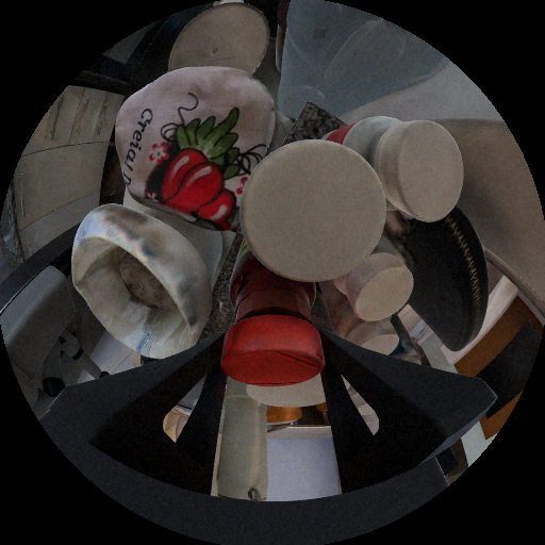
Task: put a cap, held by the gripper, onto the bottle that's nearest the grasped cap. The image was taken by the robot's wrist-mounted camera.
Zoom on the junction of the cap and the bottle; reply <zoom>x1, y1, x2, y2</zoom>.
<zoom>170, 250, 330, 410</zoom>
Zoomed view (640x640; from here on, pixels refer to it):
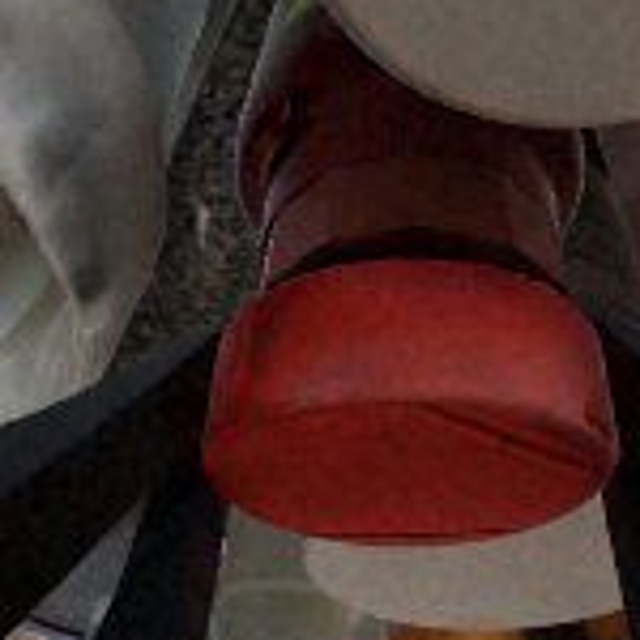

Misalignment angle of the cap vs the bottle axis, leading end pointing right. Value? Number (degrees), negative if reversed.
+0.1

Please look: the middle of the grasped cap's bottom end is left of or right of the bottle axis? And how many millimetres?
Left, 0.6 mm

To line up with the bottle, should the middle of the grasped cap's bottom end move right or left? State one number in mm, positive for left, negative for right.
-0.6

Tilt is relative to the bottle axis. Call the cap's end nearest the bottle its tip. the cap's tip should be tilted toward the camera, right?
no

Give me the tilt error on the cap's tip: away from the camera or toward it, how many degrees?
Toward the camera, 5.4°

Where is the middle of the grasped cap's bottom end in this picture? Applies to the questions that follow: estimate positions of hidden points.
(409,371)

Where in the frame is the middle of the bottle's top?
(414,342)

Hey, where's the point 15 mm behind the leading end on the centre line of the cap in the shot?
(411,483)

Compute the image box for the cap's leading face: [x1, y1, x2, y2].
[220, 253, 599, 449]

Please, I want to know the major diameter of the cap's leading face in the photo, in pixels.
379 px

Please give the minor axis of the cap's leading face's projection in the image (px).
196 px

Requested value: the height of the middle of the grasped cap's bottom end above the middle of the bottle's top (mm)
4.6 mm

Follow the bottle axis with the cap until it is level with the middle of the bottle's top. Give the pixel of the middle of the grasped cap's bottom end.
(409,342)
